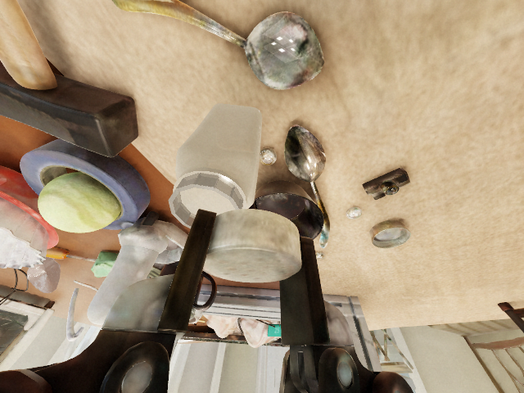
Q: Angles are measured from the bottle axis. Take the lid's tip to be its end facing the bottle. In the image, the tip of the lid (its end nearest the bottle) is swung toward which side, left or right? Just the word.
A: left

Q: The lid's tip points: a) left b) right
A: a

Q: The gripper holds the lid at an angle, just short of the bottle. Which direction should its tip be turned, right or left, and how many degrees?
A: Right, 3 degrees

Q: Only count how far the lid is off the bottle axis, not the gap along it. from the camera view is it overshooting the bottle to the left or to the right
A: to the right

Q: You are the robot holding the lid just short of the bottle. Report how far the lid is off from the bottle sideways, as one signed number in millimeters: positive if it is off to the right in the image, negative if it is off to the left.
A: +23.6 mm

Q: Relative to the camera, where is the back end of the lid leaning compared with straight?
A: Away from the camera

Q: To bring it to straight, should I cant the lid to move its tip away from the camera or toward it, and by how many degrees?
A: Tip away from the camera, 9°
